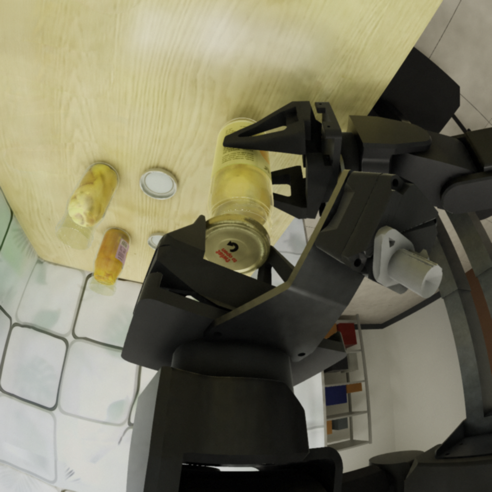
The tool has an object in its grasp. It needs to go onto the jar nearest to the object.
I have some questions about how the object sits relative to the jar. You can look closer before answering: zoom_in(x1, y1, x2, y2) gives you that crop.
zoom_in(140, 150, 290, 300)
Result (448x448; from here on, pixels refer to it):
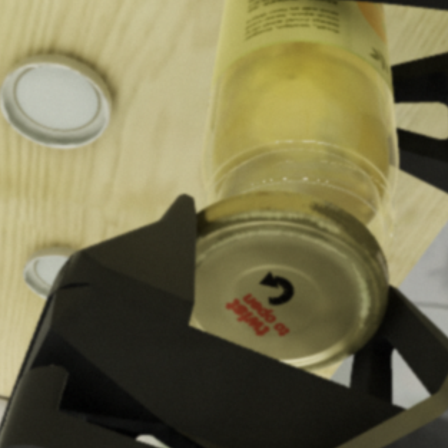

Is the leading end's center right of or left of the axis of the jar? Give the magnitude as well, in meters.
0.005 m left

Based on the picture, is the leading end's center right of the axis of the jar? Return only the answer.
no

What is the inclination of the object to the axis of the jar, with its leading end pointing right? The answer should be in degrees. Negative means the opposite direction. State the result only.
1

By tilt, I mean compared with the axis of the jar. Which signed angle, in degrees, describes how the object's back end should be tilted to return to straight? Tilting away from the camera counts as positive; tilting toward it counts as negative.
+13°

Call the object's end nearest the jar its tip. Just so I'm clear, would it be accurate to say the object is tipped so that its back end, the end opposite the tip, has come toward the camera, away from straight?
Yes
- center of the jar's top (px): [298, 243]
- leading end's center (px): [276, 280]
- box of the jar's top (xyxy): [200, 177, 395, 297]
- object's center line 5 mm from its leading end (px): [275, 294]
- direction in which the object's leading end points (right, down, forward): [0.01, -0.68, 0.74]
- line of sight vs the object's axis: 42 degrees
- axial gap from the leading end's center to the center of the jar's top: 0.012 m
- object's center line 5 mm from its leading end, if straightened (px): [275, 297]
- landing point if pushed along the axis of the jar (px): [278, 242]
